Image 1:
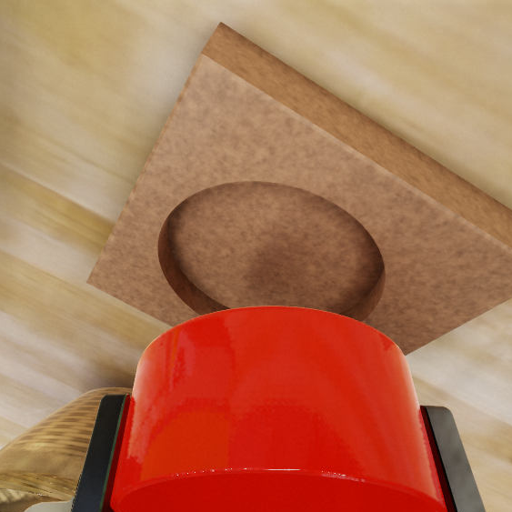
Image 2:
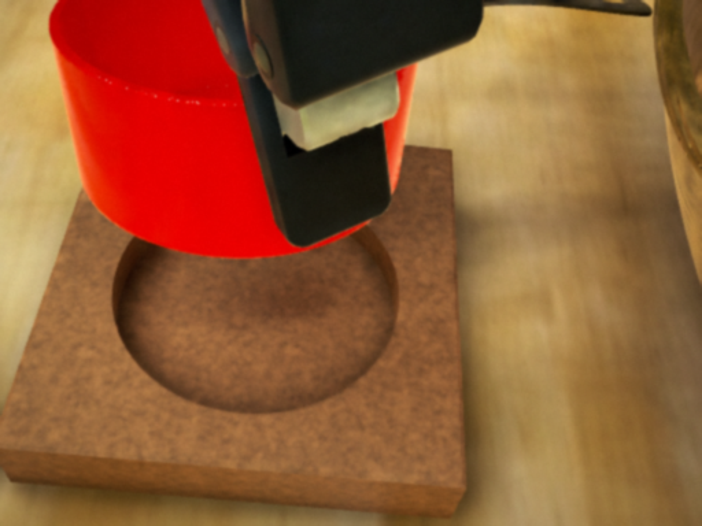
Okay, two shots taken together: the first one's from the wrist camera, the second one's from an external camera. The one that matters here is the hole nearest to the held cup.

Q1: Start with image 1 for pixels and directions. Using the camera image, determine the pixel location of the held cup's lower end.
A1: (269, 377)
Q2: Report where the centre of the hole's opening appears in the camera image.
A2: (265, 274)
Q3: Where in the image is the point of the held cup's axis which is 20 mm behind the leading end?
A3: (271, 452)
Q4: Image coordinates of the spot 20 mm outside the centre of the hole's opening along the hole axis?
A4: (253, 322)
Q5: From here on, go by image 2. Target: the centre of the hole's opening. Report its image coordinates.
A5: (258, 285)
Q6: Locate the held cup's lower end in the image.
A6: (243, 164)
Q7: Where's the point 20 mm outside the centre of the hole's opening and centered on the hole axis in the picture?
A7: (259, 236)
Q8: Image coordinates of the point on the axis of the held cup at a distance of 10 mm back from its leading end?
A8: (242, 125)
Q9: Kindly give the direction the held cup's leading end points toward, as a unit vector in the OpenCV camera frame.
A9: [-0.08, 0.76, 0.64]
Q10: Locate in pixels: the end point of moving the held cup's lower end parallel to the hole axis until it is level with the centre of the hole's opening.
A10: (244, 264)
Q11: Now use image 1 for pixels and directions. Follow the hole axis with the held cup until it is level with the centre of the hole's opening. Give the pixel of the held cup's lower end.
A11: (289, 276)
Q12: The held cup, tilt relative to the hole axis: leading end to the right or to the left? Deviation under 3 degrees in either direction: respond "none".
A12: left
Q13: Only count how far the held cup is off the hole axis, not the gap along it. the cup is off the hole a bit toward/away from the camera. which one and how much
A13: toward, 1.6 mm
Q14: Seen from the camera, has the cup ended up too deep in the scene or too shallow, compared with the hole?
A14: Too shallow
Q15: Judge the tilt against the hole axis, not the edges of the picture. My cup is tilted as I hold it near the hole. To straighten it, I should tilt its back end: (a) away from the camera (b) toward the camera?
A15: b
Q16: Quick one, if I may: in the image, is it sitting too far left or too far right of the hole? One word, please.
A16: right
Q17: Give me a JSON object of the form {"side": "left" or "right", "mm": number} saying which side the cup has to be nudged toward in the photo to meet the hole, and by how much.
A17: {"side": "left", "mm": 7.7}
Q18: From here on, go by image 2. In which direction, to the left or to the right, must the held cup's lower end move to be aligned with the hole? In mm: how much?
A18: 3.8 mm right
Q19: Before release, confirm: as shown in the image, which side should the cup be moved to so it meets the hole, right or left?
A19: Right
